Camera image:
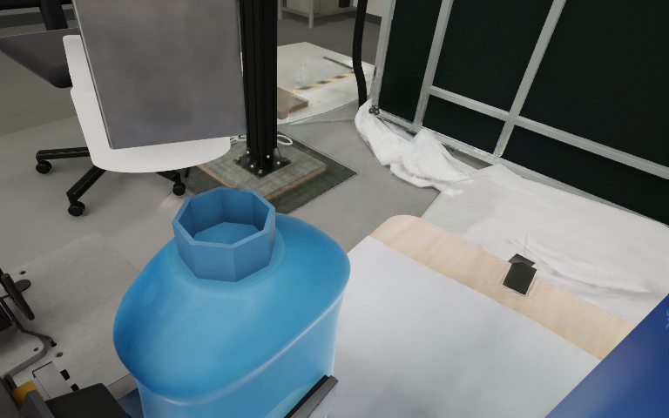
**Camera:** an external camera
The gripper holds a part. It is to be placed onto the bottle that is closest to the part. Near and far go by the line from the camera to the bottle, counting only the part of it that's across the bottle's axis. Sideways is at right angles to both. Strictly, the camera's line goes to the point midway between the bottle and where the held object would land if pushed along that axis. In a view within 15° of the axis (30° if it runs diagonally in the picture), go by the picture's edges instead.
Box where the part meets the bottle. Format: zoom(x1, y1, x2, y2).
zoom(20, 20, 380, 380)
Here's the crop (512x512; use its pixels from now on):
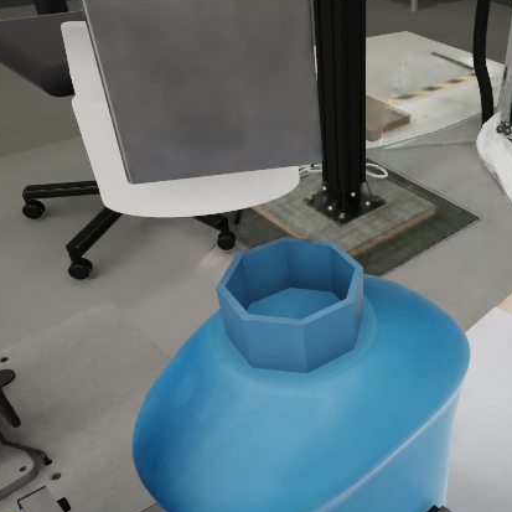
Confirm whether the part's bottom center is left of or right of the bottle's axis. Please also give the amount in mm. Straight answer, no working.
12.2 mm left
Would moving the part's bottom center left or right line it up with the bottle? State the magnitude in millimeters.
12.2 mm right
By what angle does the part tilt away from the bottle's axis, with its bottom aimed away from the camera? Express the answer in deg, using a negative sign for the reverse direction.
-13
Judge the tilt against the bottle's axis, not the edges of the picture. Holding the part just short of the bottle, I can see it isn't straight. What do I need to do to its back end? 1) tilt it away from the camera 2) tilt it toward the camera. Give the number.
2
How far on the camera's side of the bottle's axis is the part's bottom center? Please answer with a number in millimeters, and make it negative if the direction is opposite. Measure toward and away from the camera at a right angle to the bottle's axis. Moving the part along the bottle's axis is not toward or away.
-8.8
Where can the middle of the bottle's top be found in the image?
(292, 276)
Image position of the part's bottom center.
(206, 185)
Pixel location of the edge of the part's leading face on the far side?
(207, 163)
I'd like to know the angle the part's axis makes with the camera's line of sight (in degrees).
74
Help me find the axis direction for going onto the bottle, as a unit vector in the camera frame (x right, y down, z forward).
[-0.09, 0.78, 0.61]
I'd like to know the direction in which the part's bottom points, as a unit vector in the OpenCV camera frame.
[0.00, 0.90, 0.43]
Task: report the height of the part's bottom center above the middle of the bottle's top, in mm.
15.8
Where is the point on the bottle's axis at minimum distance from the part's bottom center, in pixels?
(285, 204)
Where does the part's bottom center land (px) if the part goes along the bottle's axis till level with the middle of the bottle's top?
(220, 258)
